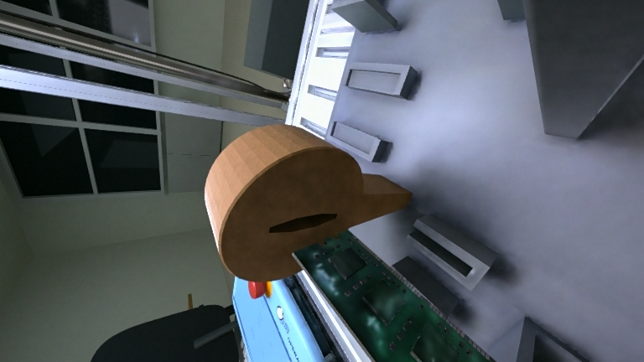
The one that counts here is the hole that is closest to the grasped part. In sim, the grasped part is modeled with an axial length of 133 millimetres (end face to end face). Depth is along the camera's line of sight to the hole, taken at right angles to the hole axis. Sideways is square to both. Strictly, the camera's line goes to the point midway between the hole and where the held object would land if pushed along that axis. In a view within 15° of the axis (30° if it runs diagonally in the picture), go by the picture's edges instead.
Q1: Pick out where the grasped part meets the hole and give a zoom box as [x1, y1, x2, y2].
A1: [230, 132, 460, 362]
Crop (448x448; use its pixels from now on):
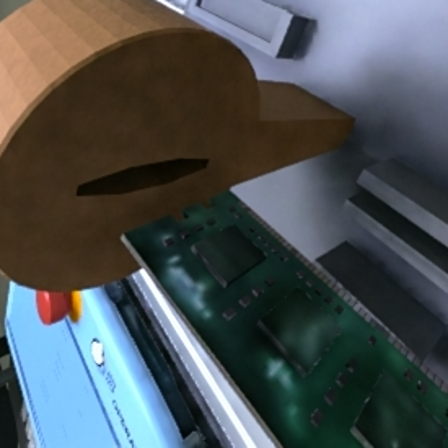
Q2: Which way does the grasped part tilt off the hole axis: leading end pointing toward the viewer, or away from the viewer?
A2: Toward
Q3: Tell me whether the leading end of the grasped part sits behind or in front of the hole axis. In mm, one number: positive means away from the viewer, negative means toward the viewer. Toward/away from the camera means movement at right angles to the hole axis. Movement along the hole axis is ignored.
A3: 3.3
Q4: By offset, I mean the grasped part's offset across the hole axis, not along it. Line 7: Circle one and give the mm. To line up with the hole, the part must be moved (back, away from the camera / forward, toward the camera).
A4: Forward, toward the camera, 3.3 mm
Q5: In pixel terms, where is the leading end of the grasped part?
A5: (182, 210)
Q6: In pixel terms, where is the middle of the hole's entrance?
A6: (151, 175)
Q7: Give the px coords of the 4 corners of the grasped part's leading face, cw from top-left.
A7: (122, 233), (229, 189), (227, 193), (121, 238)
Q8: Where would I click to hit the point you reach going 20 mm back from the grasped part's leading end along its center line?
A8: (260, 292)
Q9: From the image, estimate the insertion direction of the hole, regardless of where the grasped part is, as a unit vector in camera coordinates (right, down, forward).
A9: [-0.57, -0.47, 0.68]
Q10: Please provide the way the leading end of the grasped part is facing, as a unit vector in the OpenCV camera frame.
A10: [-0.63, -0.48, 0.61]
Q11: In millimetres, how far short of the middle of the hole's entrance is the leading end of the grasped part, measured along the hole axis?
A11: 9.1 mm
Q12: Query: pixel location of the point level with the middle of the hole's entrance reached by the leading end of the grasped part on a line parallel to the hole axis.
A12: (158, 181)
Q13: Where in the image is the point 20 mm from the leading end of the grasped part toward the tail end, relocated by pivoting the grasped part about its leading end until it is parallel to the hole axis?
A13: (254, 296)
